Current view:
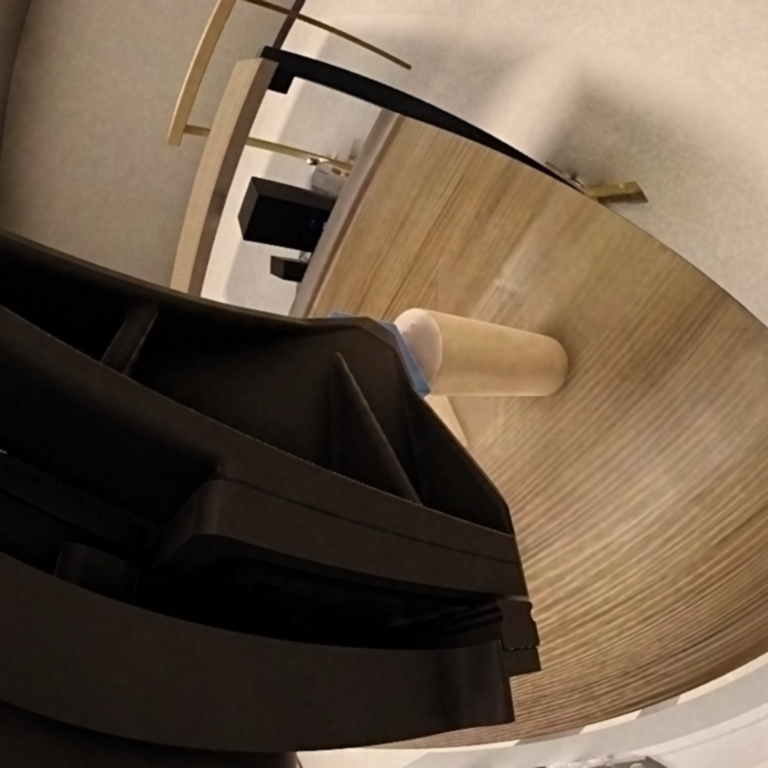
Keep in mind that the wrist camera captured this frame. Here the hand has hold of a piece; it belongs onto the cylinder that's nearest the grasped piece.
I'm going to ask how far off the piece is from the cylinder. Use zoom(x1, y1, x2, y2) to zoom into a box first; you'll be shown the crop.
zoom(270, 220, 550, 500)
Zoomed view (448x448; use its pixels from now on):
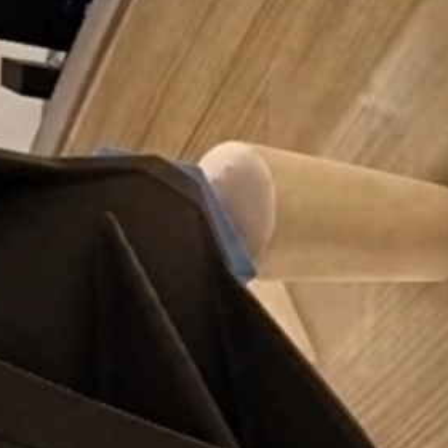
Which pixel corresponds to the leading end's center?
[179, 257]
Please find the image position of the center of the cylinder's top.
[223, 210]
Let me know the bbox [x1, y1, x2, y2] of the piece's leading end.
[111, 163, 260, 346]
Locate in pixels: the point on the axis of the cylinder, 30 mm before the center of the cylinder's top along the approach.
[100, 198]
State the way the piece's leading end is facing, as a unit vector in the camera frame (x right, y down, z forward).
[0.61, 0.01, 0.79]
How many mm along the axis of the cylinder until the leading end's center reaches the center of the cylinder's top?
8 mm
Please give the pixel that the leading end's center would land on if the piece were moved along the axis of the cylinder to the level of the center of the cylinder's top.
[207, 258]
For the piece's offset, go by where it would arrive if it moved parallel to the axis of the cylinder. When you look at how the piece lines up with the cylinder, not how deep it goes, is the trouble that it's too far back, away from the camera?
Yes
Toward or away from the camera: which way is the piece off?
Away from the camera
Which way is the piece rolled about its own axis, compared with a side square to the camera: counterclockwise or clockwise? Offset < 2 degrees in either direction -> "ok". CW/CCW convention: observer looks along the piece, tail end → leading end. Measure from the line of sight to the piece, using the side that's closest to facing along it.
counterclockwise
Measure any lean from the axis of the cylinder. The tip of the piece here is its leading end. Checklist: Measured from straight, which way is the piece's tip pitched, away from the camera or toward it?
The tip is pitched 15° away from the camera.
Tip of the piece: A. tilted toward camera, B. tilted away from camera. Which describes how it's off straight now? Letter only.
B
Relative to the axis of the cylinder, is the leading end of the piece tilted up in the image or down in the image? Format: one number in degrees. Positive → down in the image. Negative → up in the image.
1
